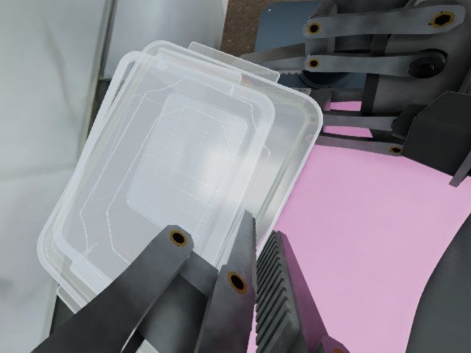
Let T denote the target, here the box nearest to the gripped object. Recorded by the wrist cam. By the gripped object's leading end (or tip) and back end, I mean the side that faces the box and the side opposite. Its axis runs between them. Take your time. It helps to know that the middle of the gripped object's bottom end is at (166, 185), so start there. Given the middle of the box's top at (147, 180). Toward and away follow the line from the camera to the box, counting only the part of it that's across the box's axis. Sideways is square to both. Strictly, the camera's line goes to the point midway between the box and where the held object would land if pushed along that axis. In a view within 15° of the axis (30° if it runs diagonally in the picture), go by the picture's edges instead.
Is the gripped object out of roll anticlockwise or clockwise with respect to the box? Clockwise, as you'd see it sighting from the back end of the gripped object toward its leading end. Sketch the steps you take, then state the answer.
Across its leading end, its midline runs from (104, 145) to (247, 239)
Matched to the box, that would run from (102, 149) to (249, 233)
So it's rolled about 3° clockwise
Final answer: Clockwise
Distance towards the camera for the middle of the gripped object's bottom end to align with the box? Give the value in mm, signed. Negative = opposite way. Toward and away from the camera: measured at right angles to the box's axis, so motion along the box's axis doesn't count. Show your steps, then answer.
Leading end at (166, 185), box at (147, 180)
Gap along the axis ≈ 14.0 mm
Pushed straight on, it lands at (174, 181)
Its miss has a component of 24.7 px nearer to the camera
Scale that way ≈ 1.16 px/mm
Offset = 24.7 / 1.16 = 21.3 mm
Final answer: -21.3
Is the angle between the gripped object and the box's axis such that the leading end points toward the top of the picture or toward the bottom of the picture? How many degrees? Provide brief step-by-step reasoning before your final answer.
Leading end at (166, 185)
10 mm back along its center line: (160, 188)
If it were straight, that would be at (160, 189)
The difference has a component of 1.0 px toward the top of the picture
At about 1.6 px/mm, that's 1.0 / 1.6 = 0.6 mm
Its back end leans asin(0.6 / 10) = 3° that way, so its leading end points toward the bottom of the picture
Final answer: 3° down
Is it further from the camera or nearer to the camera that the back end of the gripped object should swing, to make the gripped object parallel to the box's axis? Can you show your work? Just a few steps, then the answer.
Leading end at (166, 185)
10 mm back along its center line: (160, 188)
If it were straight, that would be at (160, 189)
The difference has a component of 1.3 px nearer to the camera
At about 1.41 px/mm, that's 1.3 / 1.41 = 0.9 mm
Its back end leans asin(0.9 / 10) = 5° that way, so its leading end points further from the camera
Final answer: Further
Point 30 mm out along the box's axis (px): (123, 190)
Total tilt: 6°
